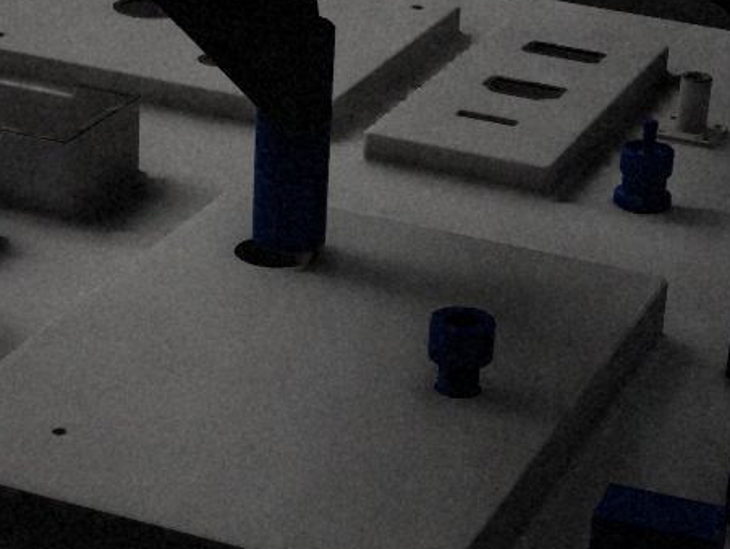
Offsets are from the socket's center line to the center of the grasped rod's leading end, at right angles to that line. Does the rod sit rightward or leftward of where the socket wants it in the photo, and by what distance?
Rightward, 3 mm
